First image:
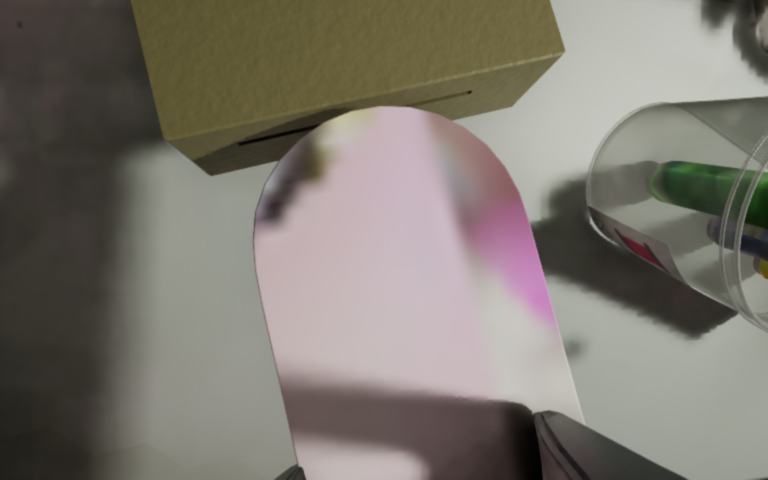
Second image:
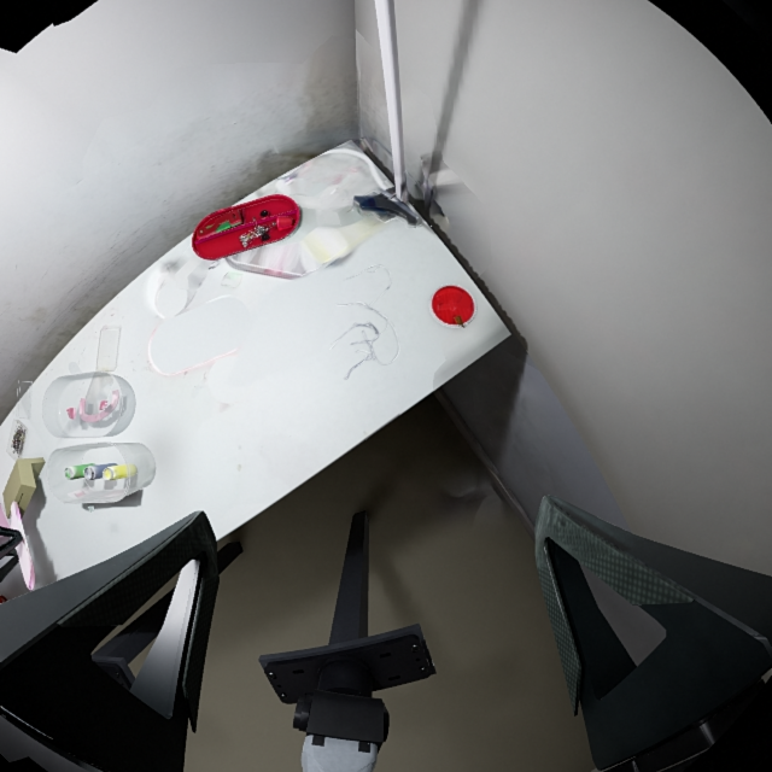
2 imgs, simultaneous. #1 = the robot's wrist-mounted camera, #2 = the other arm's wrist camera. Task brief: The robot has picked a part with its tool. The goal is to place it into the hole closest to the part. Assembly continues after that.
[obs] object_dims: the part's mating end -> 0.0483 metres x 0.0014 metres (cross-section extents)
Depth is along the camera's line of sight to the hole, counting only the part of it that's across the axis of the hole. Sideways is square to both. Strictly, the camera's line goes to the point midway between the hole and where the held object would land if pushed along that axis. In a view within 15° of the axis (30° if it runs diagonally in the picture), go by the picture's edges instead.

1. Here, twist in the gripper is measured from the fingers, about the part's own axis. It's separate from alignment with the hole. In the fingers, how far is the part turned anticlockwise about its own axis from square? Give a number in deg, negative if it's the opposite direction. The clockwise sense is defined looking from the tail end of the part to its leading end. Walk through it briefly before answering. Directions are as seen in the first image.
Across its leading end, its midline runs from (312, 120) to (402, 99)
Square in the fingers, that would run from (314, 123) to (402, 96)
So it's rolled about 9° clockwise
=> -9

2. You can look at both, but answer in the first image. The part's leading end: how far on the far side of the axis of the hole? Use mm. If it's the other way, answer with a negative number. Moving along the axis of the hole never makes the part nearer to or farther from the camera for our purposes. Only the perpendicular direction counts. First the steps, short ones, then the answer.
The first image: leading end at (357, 110), hole at (358, 117)
The second image: leading end at (11, 505), hole at (18, 504)
Let g be the gap along the axis, d the offset away from the first image's camera, and s the offset to the right in the first image
s ≈ 0.2 mm
In the first image it looks -1.2 mm out along the axis: 0.94 g + 0.34 d = -1.2
In the second image it looks -10.4 mm across the axis (right is positive): 0.94 d + 0.33 s = -10.4
Solving: g = 2.8 mm, d = -11.1 mm
=> -11.1

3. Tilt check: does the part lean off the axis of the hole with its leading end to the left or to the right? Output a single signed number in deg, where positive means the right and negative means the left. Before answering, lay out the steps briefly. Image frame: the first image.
Leading end at (357, 110)
50 mm back along its center line: (429, 390)
If it were straight, that would be at (433, 388)
The difference has a component of 4.7 px to the left
At about 5.92 px/mm, that's 4.7 / 5.92 = 0.8 mm
Its tail end leans asin(0.8 / 50) = 1° that way, so its leading end points to the right
=> 1

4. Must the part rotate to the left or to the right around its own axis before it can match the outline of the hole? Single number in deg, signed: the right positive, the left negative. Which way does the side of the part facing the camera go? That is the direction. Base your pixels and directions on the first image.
5
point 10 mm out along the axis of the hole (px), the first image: (371, 163)
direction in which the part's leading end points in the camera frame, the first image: [-0.25, -0.97, 0.07]
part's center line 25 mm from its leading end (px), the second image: (14, 519)
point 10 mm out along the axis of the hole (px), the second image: (19, 509)
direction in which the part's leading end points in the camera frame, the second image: [-0.71, -0.58, 0.40]
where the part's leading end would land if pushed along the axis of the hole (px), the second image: (11, 503)
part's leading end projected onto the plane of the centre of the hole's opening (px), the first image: (353, 95)
